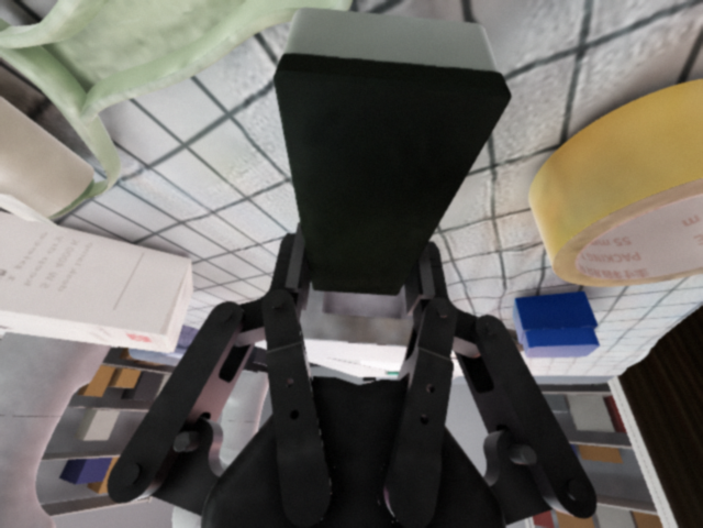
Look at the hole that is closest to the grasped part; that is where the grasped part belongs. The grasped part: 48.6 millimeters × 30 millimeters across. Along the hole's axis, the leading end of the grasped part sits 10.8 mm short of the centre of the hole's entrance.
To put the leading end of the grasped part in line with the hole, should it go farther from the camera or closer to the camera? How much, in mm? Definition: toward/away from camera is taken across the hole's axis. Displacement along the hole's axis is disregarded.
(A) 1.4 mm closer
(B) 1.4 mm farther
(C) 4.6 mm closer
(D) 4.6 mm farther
C

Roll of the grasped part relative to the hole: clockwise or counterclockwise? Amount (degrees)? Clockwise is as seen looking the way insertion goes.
1° counterclockwise

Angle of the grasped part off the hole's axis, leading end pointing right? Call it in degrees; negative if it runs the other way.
0

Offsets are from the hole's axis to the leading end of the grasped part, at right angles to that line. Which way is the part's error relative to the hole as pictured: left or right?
Left

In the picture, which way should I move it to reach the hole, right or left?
right

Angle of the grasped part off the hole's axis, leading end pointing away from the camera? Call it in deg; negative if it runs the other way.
+2

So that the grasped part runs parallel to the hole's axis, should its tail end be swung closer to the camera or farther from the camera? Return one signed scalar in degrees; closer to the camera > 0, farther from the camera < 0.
-2

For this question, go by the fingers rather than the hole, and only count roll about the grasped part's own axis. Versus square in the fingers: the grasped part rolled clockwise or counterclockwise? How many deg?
0°
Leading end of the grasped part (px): [356, 270]
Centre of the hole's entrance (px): [368, 288]
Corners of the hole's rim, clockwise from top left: [327, 260], [410, 266], [413, 320], [320, 312]
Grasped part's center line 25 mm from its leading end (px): [359, 248]
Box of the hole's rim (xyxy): [320, 260, 413, 320]
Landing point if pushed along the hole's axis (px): [354, 278]
